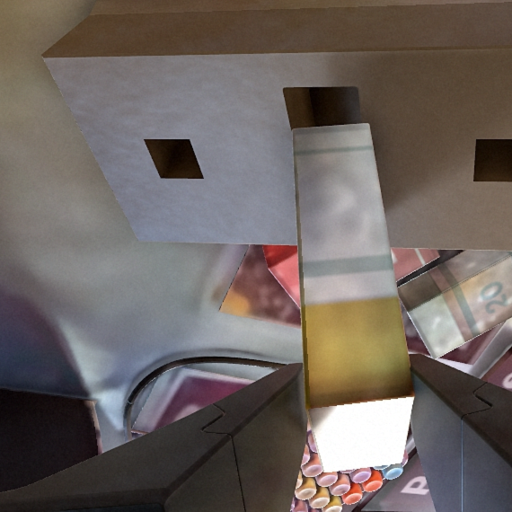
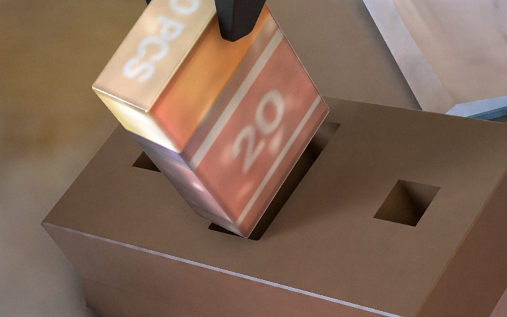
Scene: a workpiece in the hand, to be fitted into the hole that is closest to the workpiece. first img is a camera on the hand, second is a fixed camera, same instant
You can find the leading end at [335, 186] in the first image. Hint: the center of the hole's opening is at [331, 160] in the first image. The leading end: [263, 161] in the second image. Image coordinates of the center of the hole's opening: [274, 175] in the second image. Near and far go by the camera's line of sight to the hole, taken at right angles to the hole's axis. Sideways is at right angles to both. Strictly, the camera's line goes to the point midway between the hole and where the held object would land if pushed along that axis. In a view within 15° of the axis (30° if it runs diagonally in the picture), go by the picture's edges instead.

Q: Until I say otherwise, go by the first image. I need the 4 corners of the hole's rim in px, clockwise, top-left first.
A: [282, 87], [357, 86], [372, 220], [309, 219]
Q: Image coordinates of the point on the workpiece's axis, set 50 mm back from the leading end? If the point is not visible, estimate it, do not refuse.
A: [349, 316]
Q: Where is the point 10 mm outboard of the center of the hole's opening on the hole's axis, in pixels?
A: [326, 177]
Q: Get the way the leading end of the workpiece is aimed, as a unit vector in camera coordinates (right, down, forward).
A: [-0.12, -0.81, 0.57]
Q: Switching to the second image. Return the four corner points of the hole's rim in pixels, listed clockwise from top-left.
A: [290, 115], [341, 123], [258, 241], [207, 228]
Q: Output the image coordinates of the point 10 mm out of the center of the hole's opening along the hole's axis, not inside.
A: [262, 156]
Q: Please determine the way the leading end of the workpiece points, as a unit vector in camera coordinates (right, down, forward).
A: [0.34, 0.48, 0.81]
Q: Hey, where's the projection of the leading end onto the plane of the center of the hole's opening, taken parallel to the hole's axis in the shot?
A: [276, 183]
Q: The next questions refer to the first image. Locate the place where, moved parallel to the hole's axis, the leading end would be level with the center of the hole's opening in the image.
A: [340, 167]
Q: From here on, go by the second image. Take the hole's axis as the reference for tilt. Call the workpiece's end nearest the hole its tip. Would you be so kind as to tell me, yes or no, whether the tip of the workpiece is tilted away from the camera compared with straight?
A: Yes
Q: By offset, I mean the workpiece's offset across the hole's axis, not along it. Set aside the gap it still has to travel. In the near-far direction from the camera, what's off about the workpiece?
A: It's too near the camera.
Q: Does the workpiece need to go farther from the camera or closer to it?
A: Farther from the camera, by 4.1 mm.
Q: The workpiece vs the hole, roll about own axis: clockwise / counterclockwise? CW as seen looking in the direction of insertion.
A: clockwise
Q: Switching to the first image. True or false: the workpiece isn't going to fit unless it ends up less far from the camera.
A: True
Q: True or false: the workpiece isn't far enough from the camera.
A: False
